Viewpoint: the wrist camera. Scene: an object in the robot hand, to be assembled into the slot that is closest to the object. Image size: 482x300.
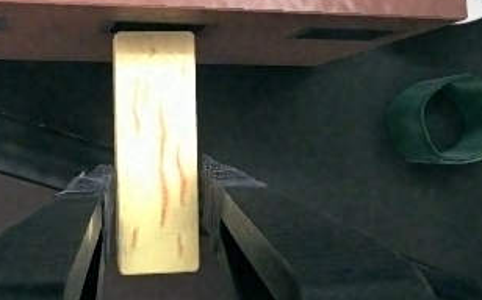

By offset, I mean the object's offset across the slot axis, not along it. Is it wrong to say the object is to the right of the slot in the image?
Yes
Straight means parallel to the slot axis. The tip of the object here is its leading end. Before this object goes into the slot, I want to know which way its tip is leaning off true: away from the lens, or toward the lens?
Toward the lens
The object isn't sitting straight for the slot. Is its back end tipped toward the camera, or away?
Away
